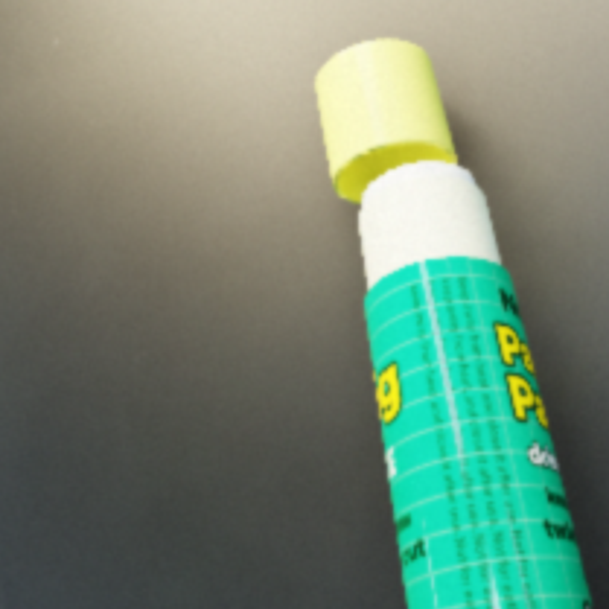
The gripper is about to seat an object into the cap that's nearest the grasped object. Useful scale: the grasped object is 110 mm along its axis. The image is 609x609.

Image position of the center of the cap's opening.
(394, 174)

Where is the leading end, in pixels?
(418, 194)

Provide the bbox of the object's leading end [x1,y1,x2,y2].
[361, 159, 475, 226]

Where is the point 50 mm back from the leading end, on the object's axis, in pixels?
(461, 415)

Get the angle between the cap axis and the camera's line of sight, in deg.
61°

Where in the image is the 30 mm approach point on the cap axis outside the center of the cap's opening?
(419, 289)

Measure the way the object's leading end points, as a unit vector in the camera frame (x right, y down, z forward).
[-0.09, -0.84, 0.54]

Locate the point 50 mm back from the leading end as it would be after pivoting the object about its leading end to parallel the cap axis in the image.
(470, 422)

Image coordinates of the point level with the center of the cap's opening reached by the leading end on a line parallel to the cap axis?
(404, 135)

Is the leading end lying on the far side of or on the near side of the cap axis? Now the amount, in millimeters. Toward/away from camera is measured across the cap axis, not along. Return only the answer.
near side, 16.9 mm

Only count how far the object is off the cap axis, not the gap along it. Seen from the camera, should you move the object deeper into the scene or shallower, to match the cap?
Deeper

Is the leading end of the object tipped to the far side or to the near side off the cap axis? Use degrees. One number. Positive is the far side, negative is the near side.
7
